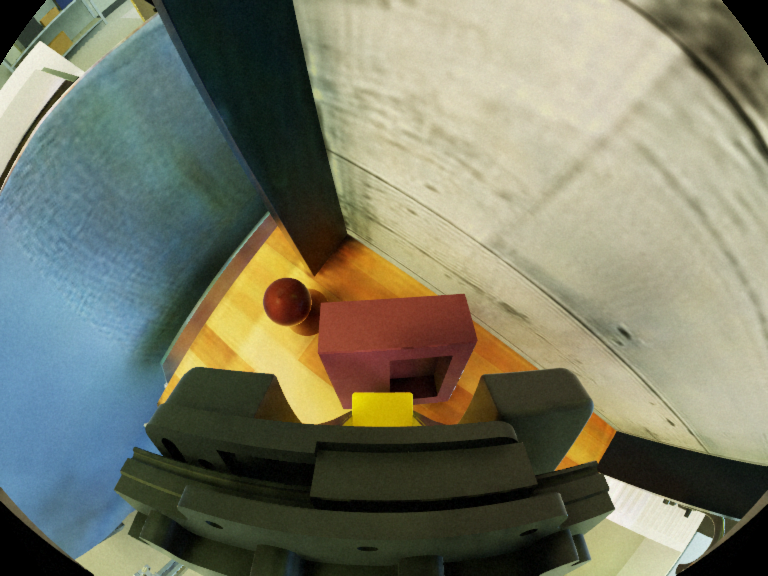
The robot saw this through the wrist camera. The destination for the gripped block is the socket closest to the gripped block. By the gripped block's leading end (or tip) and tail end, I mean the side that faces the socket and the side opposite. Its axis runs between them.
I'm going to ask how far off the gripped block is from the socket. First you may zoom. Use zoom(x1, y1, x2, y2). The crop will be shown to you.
zoom(250, 230, 500, 480)
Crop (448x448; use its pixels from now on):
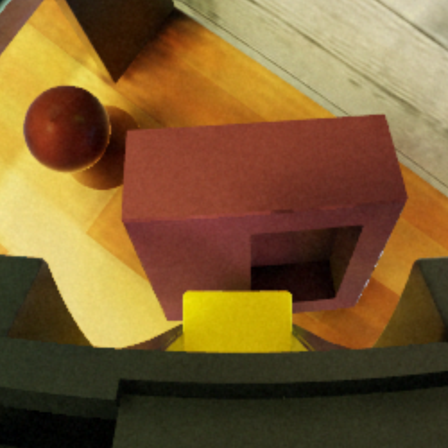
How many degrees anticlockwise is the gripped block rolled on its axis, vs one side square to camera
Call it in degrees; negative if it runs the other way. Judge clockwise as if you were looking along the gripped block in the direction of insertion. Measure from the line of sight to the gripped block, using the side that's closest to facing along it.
0.5
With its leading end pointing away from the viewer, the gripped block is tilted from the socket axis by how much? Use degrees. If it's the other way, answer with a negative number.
-13.0
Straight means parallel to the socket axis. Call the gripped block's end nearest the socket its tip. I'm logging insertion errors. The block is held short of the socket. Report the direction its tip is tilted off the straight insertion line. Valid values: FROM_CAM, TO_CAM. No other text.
TO_CAM
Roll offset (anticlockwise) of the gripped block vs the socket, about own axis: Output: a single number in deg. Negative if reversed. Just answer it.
-0.4
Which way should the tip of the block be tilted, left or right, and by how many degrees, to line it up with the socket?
Left, 4.8 degrees
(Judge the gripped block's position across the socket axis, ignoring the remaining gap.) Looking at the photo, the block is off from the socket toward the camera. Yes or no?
Yes
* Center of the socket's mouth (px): (299, 272)
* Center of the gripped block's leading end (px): (238, 302)
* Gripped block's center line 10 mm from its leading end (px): (238, 332)
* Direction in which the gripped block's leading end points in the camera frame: [0.00, -0.90, 0.45]
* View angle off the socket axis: 68.4°
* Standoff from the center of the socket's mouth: 10.6 mm
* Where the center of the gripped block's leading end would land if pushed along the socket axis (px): (236, 271)
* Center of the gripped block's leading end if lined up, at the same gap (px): (303, 301)
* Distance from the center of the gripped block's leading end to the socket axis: 21.6 mm
